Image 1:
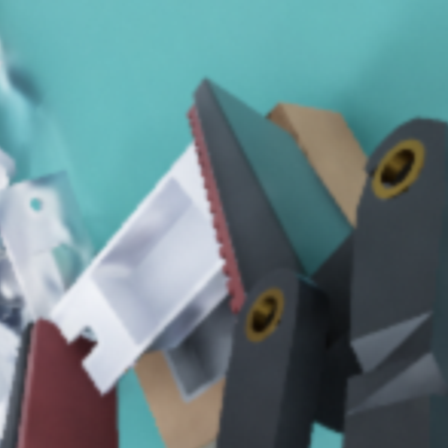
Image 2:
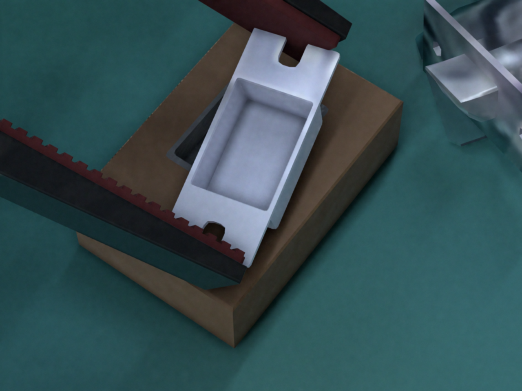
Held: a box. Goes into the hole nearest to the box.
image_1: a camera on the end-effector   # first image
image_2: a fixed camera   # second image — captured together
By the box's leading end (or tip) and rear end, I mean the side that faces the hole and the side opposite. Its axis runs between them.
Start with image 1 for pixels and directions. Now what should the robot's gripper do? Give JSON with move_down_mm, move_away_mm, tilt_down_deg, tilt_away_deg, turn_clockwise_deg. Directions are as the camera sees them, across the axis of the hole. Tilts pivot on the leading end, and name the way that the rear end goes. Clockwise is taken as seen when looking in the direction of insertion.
{"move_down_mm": 13.1, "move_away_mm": 2.9, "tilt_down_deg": 5, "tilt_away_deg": 13, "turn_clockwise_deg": 12}
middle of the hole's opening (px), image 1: (207, 320)
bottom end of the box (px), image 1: (192, 266)
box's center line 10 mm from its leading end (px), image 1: (167, 263)
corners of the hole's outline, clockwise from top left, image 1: (150, 310), (229, 237), (275, 332), (187, 397)
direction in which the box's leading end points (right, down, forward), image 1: [0.51, 0.04, 0.86]
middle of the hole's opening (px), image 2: (247, 132)
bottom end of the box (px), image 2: (261, 161)
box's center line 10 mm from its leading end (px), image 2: (254, 149)
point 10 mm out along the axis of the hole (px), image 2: (247, 112)
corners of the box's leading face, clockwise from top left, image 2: (246, 94), (324, 121), (277, 231), (198, 202)
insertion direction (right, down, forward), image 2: [0.01, 0.49, 0.87]
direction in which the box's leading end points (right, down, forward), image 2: [0.17, 0.31, 0.93]
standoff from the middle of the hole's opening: 5.8 mm
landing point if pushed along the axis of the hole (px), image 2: (261, 172)
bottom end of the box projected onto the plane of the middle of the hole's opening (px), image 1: (209, 265)
